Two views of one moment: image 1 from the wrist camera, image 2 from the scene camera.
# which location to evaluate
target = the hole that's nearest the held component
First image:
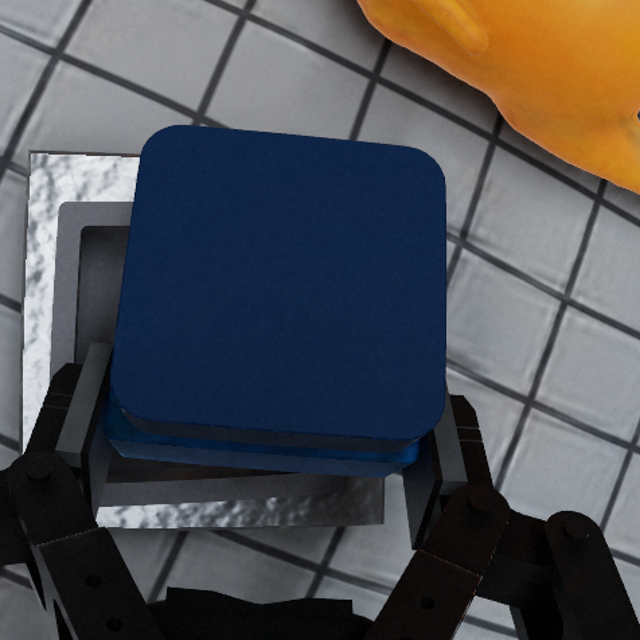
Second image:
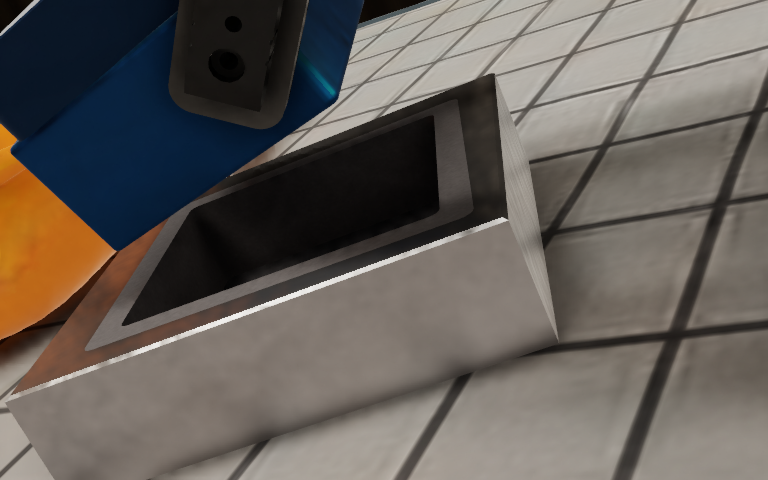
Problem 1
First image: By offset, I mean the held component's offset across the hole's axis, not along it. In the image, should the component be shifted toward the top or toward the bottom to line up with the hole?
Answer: Toward the bottom
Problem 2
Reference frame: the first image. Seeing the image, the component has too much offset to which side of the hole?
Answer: The right
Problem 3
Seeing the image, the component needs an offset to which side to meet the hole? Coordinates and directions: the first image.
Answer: The left
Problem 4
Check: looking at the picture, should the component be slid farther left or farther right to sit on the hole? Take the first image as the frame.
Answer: Farther left
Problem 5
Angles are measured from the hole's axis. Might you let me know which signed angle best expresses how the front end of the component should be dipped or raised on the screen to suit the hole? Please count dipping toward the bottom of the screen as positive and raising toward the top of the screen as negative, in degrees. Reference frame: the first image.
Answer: -15°
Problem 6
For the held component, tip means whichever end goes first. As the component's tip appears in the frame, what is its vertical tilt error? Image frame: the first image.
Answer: Tip tilted down
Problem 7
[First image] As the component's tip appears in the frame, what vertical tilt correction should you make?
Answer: Tip tilted up
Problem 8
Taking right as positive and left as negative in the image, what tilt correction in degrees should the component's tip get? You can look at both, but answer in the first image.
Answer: -7°
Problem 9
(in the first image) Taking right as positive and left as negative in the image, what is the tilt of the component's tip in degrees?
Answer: 7°
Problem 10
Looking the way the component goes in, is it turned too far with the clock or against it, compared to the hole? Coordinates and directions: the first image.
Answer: With it
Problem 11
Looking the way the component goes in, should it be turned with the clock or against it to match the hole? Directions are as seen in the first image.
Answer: Against it
